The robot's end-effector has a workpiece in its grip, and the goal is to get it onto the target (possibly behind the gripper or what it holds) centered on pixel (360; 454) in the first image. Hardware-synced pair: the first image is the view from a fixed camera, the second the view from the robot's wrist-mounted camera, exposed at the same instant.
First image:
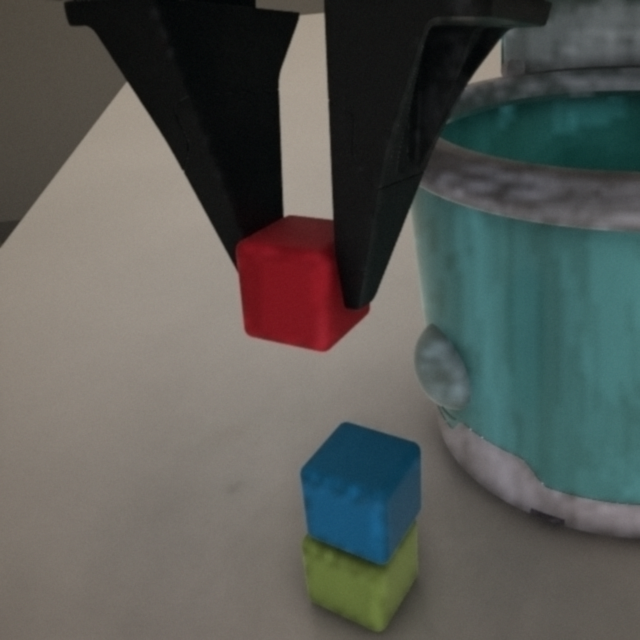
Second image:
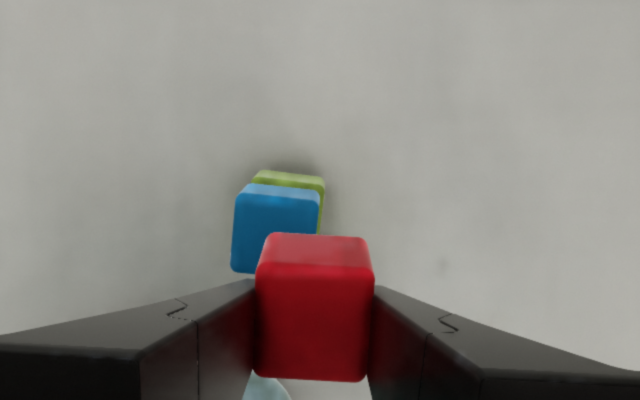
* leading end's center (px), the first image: (309, 326)
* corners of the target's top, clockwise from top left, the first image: (342, 417), (421, 441), (381, 497), (298, 467)
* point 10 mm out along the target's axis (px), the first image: (358, 425)
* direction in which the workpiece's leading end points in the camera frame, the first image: [0.05, 0.90, 0.43]
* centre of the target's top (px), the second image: (273, 238)
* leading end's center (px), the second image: (314, 282)
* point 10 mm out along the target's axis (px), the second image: (270, 246)
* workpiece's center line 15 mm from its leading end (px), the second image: (313, 306)
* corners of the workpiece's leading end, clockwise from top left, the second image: (267, 230), (366, 235), (359, 331), (264, 326)
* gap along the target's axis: 37 mm
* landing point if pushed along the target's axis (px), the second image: (316, 246)
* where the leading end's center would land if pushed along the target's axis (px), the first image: (320, 438)
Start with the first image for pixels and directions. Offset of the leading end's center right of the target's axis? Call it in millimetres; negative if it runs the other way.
-11
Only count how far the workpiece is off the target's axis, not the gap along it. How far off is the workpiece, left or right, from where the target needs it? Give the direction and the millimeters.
11 mm left
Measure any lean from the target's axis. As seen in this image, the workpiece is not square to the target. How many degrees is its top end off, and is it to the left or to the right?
2 degrees, to the right
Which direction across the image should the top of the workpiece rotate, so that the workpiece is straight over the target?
Left
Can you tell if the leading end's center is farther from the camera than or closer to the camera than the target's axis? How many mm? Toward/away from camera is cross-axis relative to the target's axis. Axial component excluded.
8 mm farther
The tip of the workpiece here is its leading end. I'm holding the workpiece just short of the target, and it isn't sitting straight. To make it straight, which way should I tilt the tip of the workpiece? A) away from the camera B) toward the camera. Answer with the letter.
A
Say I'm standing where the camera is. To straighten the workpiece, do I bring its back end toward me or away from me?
Toward
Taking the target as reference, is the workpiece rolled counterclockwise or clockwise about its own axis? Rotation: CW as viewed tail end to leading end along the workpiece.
counterclockwise
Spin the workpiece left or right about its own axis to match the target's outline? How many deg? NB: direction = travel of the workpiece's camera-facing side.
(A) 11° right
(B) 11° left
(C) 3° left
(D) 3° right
C
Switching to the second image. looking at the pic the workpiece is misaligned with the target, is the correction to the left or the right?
to the left
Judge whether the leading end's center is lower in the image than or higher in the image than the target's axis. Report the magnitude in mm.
3 mm lower
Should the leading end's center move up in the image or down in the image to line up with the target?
up
